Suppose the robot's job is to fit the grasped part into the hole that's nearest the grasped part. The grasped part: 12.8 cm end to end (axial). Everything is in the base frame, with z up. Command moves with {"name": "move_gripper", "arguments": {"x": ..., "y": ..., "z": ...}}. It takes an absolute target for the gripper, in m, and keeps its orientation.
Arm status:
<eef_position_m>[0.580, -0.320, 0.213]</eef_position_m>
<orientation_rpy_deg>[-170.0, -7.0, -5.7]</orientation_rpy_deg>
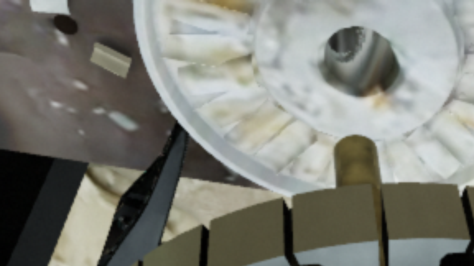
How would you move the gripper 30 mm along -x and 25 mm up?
{"name": "move_gripper", "arguments": {"x": 0.550, "y": -0.320, "z": 0.238}}
